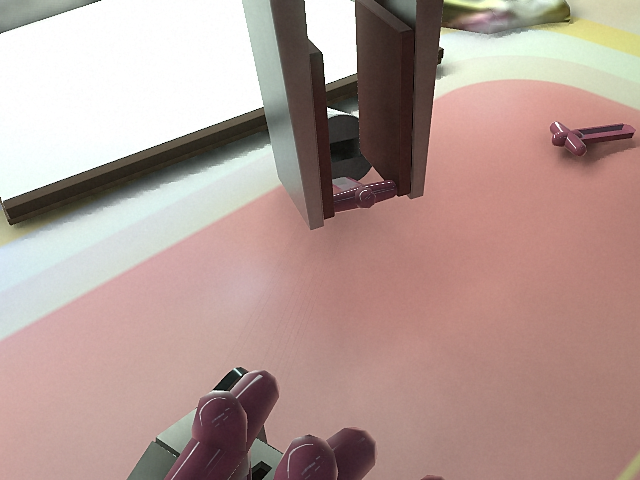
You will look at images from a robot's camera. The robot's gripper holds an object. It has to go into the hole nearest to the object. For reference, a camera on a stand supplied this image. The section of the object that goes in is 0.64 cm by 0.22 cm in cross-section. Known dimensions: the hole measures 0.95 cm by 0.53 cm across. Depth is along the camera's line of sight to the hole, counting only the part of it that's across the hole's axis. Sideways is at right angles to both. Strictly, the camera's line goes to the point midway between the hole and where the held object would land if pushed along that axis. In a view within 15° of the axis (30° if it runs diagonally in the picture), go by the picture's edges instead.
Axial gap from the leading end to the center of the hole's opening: 3 mm
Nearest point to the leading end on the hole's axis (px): (345, 151)
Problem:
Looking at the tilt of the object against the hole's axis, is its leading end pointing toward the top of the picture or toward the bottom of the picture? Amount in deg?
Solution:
Down, 2°
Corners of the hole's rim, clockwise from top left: (325, 144), (357, 137), (360, 156), (328, 163)
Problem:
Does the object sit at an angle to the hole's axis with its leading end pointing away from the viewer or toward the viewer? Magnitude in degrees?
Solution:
Away, 1°
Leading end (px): (336, 182)
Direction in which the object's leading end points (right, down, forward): [-0.22, -0.22, 0.95]
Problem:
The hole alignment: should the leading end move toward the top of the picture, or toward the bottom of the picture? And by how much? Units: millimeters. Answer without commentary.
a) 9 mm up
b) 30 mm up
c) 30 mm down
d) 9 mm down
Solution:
a
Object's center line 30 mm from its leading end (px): (367, 199)
